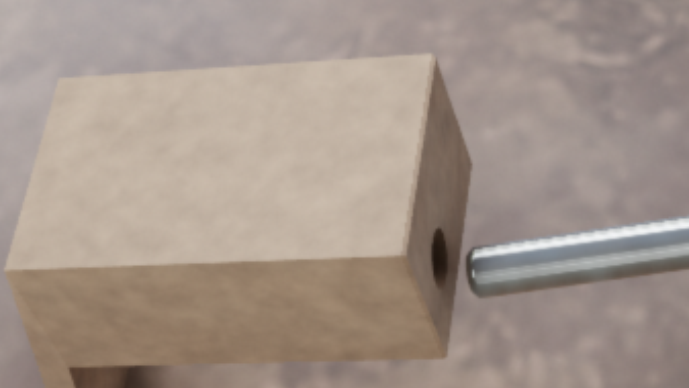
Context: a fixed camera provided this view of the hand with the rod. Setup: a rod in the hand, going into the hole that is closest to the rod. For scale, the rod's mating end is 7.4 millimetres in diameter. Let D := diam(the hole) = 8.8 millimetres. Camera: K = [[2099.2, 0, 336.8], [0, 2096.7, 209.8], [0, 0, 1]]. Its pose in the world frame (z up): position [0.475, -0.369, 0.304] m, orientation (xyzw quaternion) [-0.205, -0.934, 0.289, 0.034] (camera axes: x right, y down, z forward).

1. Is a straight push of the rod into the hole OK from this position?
Not yet. Tilt the rod's rear end 6° toward the bottom of the picture and 5° to the near side, pivoting on its leading end. Move the rod 0.0023 m toward the top of the picture and 0.0047 m to the near side. Then slide it straight in.
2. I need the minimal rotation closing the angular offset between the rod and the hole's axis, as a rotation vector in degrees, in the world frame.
[-1, 1, -8]
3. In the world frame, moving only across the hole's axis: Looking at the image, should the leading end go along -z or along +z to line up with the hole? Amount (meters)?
+z, 0.0050 m
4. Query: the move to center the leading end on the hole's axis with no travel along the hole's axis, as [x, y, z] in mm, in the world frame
[1.3, 0.0, 5.0]
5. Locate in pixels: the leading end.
x=469, y=273
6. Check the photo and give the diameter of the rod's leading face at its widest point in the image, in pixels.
52 px
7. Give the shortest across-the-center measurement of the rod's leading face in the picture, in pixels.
8 px
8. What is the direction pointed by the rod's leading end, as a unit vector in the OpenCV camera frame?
[-0.97, 0.15, 0.21]
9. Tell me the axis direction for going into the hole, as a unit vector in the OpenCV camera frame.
[-0.96, 0.04, 0.29]
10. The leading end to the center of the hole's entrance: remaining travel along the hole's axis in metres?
0.0031 m
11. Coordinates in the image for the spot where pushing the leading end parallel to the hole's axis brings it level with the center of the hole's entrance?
x=448, y=274
